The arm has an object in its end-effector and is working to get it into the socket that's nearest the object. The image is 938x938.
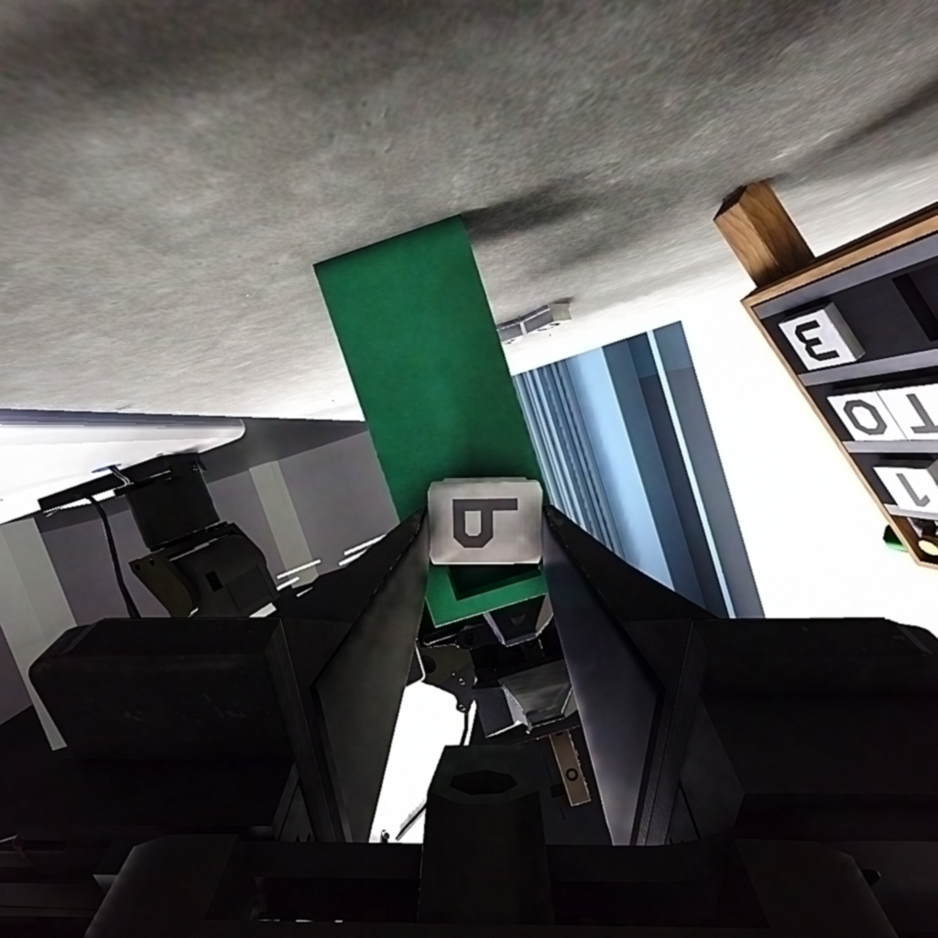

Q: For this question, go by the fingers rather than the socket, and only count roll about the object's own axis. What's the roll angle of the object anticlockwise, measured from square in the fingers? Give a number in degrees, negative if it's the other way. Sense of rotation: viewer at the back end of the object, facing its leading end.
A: 0

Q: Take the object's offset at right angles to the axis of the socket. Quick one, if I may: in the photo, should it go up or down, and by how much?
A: Down, 10.4 mm

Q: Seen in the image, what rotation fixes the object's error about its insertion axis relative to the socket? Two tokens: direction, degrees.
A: anticlockwise 17

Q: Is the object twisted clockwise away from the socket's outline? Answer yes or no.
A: Yes

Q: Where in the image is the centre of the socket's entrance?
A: [485, 548]

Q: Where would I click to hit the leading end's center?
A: [485, 515]

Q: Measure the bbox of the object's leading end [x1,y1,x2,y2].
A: [444, 476, 526, 553]

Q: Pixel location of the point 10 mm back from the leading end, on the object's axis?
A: [485, 522]

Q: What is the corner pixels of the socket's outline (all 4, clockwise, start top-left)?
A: [430, 521], [515, 494], [541, 575], [456, 601]

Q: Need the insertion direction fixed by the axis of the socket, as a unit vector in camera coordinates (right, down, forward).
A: [0.02, -0.09, 1.00]

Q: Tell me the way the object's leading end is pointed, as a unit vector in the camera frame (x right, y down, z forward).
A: [0.03, -0.09, 1.00]

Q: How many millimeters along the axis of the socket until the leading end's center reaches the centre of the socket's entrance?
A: Hard to tell from nearly end-on: probably 0 to 6 mm. A look from the side would help.

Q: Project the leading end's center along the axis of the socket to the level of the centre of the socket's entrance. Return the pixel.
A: [485, 513]

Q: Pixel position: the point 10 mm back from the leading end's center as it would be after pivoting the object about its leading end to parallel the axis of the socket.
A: [485, 522]

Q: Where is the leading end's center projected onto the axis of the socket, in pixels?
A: [486, 551]
